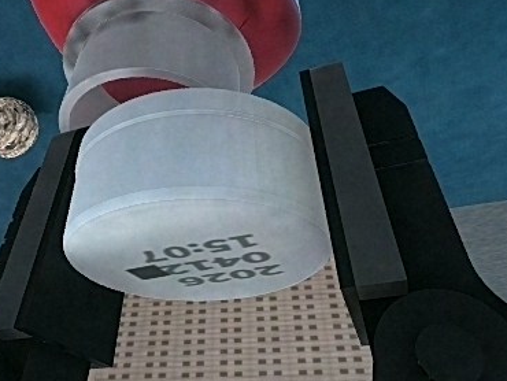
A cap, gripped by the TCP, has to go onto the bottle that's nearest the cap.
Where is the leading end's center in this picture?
(201, 168)
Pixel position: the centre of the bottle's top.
(151, 138)
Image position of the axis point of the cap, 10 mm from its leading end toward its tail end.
(200, 221)
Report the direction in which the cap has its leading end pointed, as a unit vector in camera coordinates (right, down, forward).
[-0.02, -0.80, 0.60]
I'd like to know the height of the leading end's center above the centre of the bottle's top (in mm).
8.3
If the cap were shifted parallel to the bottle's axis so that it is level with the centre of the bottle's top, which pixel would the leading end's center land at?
(203, 131)
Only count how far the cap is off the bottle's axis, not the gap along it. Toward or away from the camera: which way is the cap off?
Toward the camera
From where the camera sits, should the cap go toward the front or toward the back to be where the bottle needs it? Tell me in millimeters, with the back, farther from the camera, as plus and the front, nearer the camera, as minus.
+3.4 mm
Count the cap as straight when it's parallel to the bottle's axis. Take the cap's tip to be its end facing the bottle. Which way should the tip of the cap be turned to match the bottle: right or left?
Right
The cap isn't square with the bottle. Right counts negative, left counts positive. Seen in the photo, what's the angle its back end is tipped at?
-2°
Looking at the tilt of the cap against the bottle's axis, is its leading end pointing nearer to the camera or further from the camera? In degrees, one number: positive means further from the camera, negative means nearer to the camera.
-3
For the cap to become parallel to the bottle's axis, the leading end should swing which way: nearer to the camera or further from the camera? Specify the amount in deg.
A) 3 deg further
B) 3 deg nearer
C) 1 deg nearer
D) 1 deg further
A
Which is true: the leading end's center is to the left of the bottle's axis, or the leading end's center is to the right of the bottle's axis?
Right
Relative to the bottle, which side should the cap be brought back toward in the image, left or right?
Left
